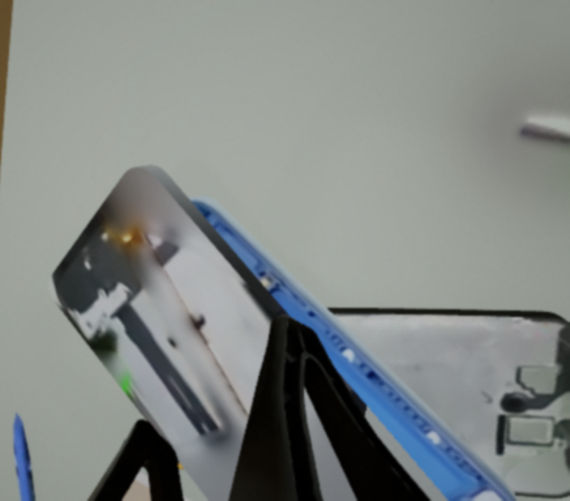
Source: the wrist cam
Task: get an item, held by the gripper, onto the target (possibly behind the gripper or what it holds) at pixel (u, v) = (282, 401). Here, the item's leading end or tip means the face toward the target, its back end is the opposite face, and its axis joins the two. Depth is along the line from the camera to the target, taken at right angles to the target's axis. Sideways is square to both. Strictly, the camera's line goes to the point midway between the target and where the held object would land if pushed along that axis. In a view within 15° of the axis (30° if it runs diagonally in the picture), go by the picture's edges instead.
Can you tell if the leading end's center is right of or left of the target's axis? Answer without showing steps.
Left
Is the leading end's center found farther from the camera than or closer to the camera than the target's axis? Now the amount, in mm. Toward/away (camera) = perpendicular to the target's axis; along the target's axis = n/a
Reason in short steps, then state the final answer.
Leading end at [227, 386], target at [282, 401]
Gap along the axis ≈ 29.8 mm
Pushed straight on, it lands at [252, 353]
Its miss has a component of 24.2 px closer to the camera
Scale that way ≈ 2.16 px/mm
Offset = 24.2 / 2.16 = 11.2 mm
So: Closer, 11.2 mm
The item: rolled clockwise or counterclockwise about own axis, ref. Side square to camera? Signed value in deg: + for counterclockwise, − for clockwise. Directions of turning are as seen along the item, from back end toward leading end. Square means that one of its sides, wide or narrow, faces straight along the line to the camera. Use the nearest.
-13
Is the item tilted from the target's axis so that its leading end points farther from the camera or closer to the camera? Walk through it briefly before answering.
Leading end at [227, 386]
10 mm back along its center line: [214, 403]
If it were straight, that would be at [216, 400]
The difference has a component of 4.1 px farther from the camera
At about 2.62 px/mm, that's 4.1 / 2.62 = 1.6 mm
Its back end leans asin(1.6 / 10) = 9° that way, so its leading end points closer to the camera
So: Closer
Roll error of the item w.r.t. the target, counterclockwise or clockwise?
Clockwise
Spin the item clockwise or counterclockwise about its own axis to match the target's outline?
Counterclockwise
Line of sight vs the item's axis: 43°
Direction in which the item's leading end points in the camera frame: [0.42, -0.28, 0.87]
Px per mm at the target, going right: 2.5
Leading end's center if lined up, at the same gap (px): [262, 444]
